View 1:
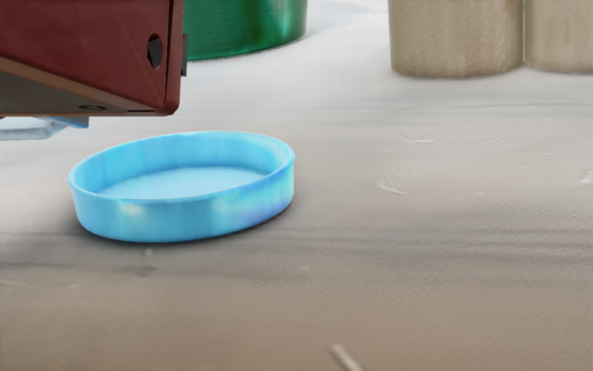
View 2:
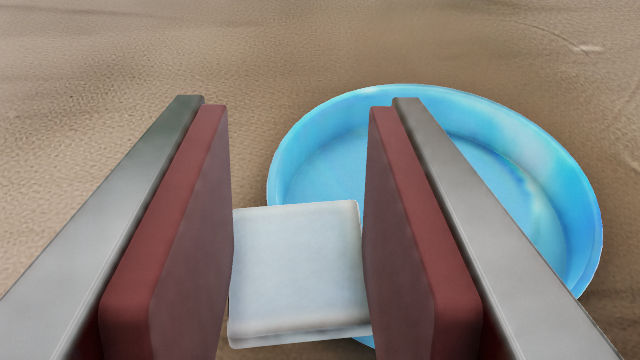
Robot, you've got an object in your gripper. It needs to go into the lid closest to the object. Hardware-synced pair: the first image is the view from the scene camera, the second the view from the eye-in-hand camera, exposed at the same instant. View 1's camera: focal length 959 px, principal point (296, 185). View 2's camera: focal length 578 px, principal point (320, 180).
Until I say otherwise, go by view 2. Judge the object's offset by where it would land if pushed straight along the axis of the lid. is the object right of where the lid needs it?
no
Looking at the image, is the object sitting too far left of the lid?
Yes
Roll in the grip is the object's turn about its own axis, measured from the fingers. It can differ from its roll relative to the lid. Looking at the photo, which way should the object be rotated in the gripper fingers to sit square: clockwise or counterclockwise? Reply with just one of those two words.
clockwise
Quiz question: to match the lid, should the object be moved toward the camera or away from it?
Away from it
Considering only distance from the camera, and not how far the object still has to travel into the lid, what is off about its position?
It is too close to the camera
